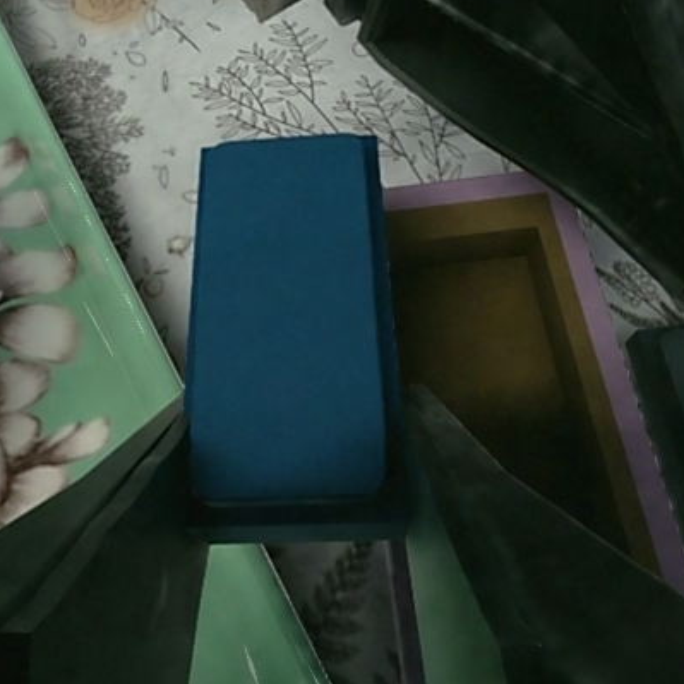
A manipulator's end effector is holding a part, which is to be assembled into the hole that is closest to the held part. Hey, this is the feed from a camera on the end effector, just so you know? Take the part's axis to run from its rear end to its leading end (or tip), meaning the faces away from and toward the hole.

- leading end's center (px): [301, 348]
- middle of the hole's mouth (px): [491, 384]
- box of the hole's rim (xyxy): [381, 226, 633, 582]
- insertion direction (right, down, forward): [0.10, 0.48, 0.87]
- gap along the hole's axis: 16.9 mm
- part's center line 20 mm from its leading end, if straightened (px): [289, 306]
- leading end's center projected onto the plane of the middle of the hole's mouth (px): [309, 376]
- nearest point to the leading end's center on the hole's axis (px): [505, 356]
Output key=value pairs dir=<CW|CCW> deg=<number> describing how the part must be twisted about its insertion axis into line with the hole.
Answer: dir=CCW deg=4
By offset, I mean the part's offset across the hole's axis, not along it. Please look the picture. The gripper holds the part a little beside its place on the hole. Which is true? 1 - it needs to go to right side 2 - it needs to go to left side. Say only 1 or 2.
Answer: 1
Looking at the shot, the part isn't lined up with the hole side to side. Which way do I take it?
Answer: Right
